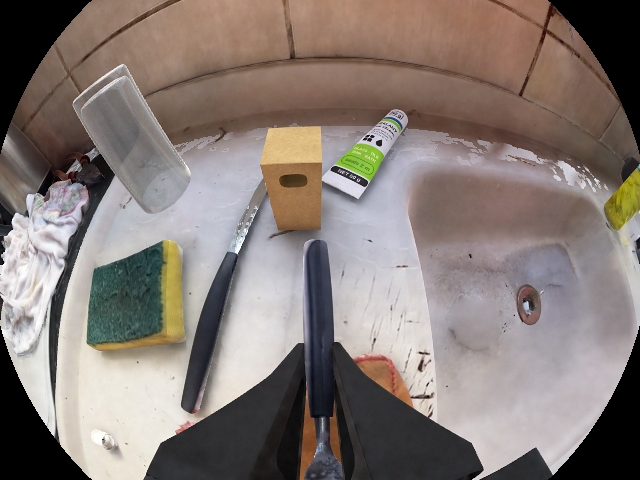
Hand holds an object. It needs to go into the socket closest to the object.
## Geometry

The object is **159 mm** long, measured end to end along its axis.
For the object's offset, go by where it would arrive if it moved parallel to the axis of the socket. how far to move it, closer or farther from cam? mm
closer, 11.9 mm

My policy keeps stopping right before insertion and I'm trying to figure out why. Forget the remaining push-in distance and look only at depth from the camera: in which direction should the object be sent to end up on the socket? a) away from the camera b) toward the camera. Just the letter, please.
b

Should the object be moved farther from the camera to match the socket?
No

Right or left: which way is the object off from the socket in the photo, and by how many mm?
Right, 12.9 mm

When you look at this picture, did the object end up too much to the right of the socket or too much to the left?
right

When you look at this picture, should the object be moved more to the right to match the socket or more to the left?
left
